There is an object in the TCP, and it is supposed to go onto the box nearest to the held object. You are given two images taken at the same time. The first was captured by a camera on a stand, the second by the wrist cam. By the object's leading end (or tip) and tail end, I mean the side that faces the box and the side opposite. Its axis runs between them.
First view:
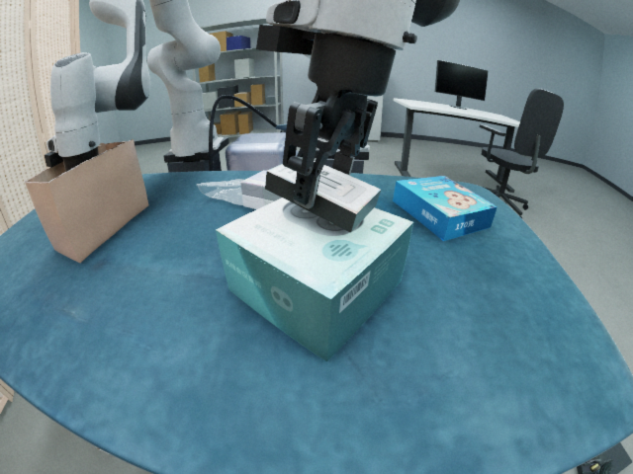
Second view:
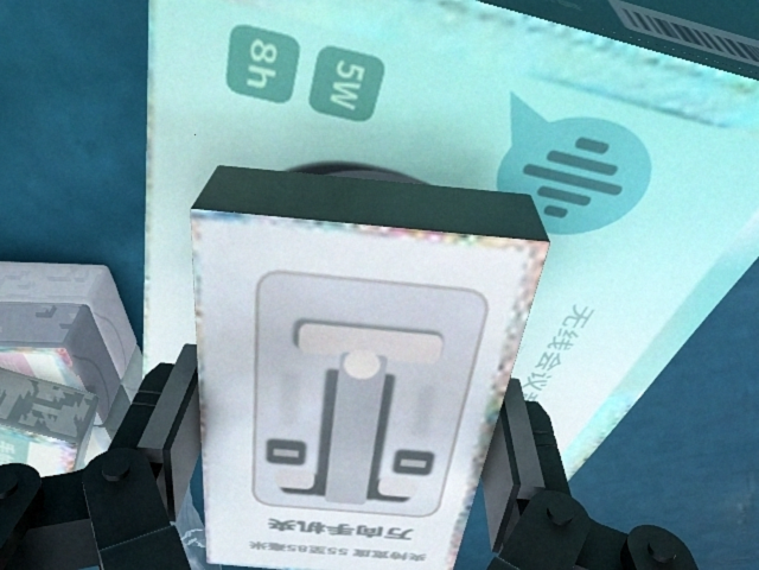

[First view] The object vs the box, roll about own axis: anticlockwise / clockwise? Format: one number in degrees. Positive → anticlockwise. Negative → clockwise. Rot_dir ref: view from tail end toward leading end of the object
8
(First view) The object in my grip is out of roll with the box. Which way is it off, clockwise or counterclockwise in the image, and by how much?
Counterclockwise, by 8°.
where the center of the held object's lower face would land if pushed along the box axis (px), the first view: [320, 216]
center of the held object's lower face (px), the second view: [353, 370]
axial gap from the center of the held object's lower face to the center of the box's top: 23.7 mm
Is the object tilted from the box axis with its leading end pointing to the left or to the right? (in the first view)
left
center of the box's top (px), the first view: [317, 225]
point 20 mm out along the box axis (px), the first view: [317, 208]
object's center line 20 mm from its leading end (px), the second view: [348, 423]
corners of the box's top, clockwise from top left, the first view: [214, 229], [309, 185], [415, 221], [332, 300]
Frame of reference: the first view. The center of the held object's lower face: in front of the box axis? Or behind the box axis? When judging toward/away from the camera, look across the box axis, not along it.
behind
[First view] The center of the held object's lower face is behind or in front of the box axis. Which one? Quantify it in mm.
behind, 20.7 mm
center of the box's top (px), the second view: [428, 296]
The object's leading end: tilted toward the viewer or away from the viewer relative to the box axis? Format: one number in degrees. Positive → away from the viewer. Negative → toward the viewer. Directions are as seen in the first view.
5
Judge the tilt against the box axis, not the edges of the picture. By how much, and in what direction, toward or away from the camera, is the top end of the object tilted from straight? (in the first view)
5° toward the camera
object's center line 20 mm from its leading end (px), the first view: [324, 182]
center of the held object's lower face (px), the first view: [321, 197]
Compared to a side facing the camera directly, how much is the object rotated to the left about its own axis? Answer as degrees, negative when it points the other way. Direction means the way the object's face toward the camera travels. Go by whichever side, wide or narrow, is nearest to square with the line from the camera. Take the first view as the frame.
25
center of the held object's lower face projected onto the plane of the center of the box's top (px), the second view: [358, 307]
